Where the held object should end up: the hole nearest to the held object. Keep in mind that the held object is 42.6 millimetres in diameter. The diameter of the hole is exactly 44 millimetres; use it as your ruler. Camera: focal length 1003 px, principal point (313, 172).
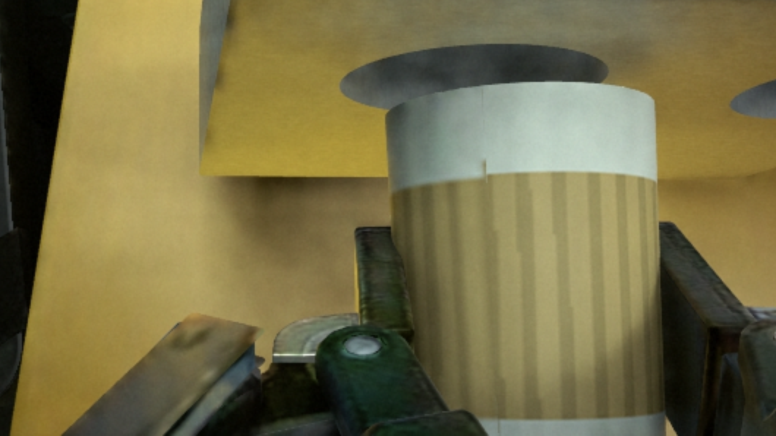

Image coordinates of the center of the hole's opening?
(471, 83)
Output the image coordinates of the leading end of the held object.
(516, 113)
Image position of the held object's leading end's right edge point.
(653, 106)
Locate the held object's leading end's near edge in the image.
(518, 82)
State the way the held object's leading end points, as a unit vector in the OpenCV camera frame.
[-0.01, -0.99, 0.15]
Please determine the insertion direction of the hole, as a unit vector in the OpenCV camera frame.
[-0.02, -0.98, 0.17]
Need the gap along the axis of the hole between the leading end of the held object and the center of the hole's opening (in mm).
6.0 mm
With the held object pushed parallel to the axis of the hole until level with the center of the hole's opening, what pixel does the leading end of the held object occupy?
(514, 77)
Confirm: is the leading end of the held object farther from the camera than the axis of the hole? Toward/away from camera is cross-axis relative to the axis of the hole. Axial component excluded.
No
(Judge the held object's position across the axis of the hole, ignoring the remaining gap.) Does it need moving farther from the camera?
Yes.
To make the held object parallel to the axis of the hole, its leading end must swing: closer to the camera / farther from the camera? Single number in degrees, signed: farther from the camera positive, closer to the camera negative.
1
